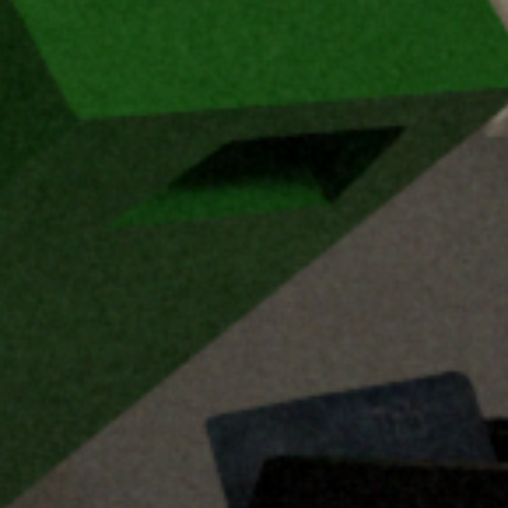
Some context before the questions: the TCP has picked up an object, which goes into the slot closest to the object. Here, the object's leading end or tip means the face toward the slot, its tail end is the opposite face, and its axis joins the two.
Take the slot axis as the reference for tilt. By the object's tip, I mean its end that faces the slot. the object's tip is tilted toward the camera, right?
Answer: yes
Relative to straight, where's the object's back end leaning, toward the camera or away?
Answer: It's leaning away from the camera.
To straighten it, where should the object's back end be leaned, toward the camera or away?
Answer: It should be leaned toward the camera.
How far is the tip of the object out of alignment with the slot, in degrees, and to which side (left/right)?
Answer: 14.8 degrees, right
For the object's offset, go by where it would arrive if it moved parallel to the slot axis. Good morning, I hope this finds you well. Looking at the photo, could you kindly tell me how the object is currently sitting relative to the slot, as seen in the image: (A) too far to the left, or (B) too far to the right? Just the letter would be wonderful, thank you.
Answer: A
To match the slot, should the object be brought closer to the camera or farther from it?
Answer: Closer
